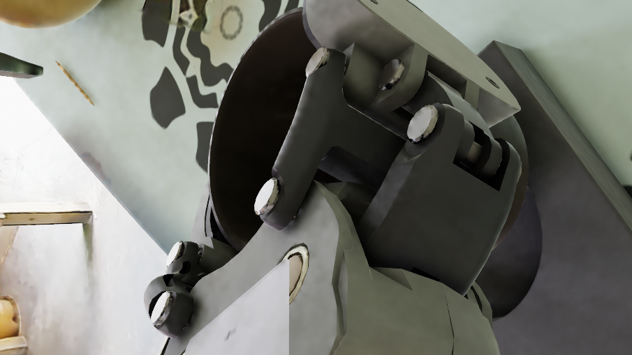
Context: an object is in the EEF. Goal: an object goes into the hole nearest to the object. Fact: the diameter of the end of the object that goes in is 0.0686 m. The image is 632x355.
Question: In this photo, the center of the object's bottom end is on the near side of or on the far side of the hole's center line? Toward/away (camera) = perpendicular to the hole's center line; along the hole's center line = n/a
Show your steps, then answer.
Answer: Leading end at (456, 177), hole at (453, 232)
Gap along the axis ≈ 9.2 mm
Pushed straight in, it lands at (468, 177)
Its miss has a component of 21.1 px to the near side
Scale that way ≈ 2.34 px/mm
Offset = 21.1 / 2.34 = 9.0 mm
Final answer: near side
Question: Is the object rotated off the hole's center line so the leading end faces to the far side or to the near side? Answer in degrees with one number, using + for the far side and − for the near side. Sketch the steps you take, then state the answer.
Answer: Leading end at (456, 177)
50 mm back along its center line: (353, 148)
If it were straight, that would be at (374, 180)
The difference has a component of 20.5 px to the far side
At about 2.6 px/mm, that's 20.5 / 2.6 = 7.9 mm
Its back end leans asin(7.9 / 50) = 9° that way, so its leading end points to the near side
Final answer: -9
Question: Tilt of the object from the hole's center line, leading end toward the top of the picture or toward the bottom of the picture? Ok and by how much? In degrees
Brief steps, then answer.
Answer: Leading end at (456, 177)
50 mm back along its center line: (353, 148)
If it were straight, that would be at (374, 180)
The difference has a component of 35.0 px toward the top of the picture
At about 3.26 px/mm, that's 35.0 / 3.26 = 10.7 mm
Its back end leans asin(10.7 / 50) = 12° that way, so its leading end points toward the bottom of the picture
Final answer: 12° down
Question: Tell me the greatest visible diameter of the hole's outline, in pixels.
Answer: 189
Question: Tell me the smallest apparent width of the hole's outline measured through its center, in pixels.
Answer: 161
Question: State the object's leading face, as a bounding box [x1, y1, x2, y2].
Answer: [393, 93, 530, 266]
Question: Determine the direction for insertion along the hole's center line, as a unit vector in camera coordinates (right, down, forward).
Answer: [0.59, 0.07, 0.80]
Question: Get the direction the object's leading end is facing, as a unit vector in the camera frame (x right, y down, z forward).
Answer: [0.72, 0.25, 0.65]
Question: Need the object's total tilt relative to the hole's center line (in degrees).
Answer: 15
